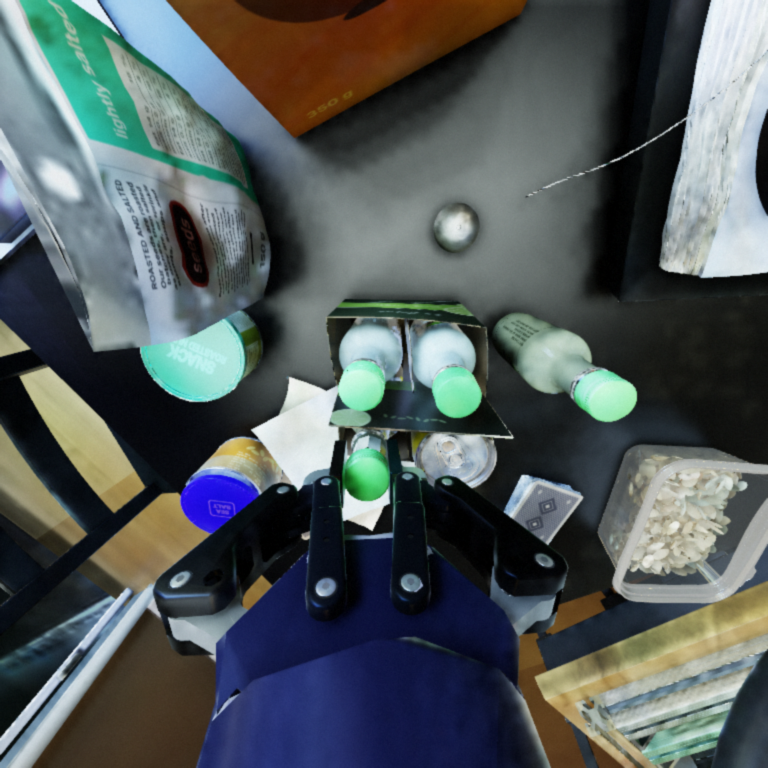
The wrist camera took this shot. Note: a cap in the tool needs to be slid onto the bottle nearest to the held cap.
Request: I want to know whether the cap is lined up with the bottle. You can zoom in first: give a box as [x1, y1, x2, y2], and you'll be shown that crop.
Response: [300, 420, 400, 520]
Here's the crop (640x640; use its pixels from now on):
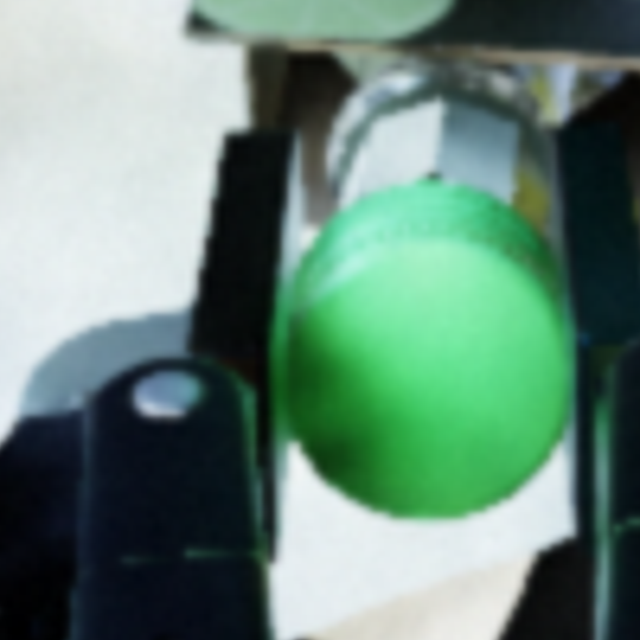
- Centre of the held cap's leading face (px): (428, 313)
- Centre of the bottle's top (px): (434, 264)
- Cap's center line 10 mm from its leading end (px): (429, 353)
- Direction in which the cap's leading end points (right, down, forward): [-0.06, -0.09, 0.99]
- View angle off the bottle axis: 35.4°
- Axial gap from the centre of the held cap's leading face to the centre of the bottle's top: 8 mm
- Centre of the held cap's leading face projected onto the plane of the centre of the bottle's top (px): (435, 264)

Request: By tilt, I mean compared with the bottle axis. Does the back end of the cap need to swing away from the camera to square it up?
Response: Yes

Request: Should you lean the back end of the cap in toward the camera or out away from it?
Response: away
